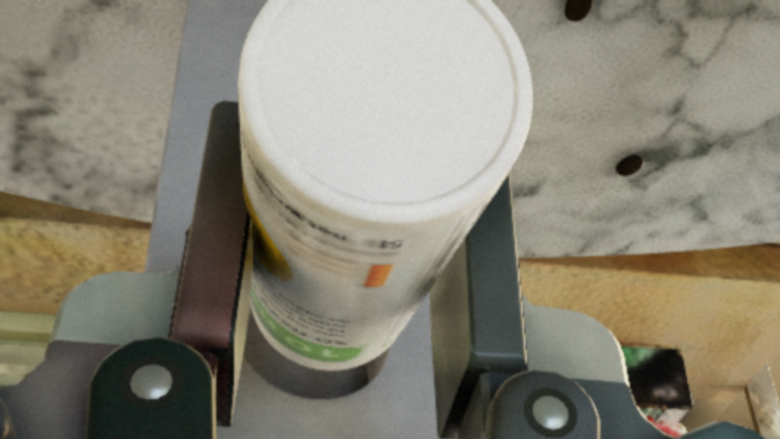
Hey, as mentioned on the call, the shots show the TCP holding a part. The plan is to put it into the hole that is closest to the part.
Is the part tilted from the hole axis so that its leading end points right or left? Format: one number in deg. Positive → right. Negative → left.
1
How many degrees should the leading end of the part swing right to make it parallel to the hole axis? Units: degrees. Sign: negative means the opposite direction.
-1
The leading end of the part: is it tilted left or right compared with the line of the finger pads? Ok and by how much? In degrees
Right, 1°
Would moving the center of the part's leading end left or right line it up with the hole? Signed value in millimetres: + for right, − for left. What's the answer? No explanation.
0
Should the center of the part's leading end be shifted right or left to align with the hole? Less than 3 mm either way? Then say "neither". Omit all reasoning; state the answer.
neither
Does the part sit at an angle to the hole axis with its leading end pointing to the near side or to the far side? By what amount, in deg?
Far side, 22°
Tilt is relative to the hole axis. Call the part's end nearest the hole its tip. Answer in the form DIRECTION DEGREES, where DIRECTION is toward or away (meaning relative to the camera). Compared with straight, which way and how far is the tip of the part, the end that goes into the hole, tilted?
away 22
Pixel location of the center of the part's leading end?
(331, 290)
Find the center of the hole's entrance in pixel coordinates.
(314, 329)
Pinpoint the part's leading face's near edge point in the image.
(304, 366)
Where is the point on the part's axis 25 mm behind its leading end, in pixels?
(342, 251)
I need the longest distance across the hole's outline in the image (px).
157 px
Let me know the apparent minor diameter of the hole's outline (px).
130 px
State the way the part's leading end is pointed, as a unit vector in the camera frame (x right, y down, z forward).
[-0.17, 0.27, 0.95]
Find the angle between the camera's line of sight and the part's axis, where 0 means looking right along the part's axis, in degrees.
14°
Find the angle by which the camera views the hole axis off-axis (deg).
34°
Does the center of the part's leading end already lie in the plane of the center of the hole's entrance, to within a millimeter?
No
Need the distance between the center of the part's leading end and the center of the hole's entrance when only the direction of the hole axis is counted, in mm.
14 mm
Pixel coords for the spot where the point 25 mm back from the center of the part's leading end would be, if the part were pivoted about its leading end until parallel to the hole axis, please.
(364, 201)
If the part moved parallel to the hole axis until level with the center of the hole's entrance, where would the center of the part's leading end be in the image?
(315, 332)
